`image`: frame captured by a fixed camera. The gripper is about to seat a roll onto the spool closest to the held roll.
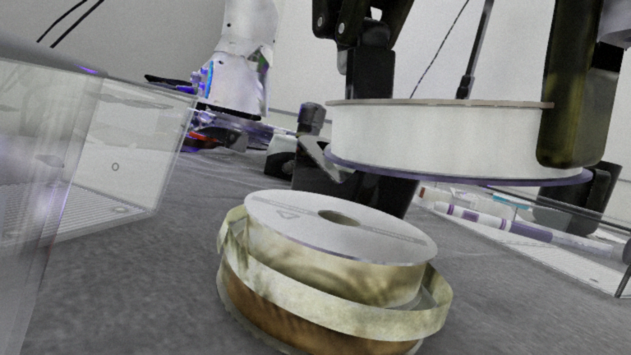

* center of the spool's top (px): [339, 217]
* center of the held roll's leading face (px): [439, 161]
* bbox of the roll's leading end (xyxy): [324, 148, 591, 188]
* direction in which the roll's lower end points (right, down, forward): [-0.04, 0.98, 0.20]
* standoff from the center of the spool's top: 33.7 mm
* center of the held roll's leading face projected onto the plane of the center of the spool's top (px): [413, 248]
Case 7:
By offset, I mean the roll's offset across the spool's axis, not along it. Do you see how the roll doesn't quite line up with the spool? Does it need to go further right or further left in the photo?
It needs to go further left.
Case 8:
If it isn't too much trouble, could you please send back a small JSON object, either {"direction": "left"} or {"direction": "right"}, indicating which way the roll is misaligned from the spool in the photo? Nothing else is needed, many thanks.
{"direction": "right"}
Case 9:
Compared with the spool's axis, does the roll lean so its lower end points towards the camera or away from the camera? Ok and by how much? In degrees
away, 5°
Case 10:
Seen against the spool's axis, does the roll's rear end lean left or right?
left
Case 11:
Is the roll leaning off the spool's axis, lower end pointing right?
yes
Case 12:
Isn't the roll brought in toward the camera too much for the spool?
Yes
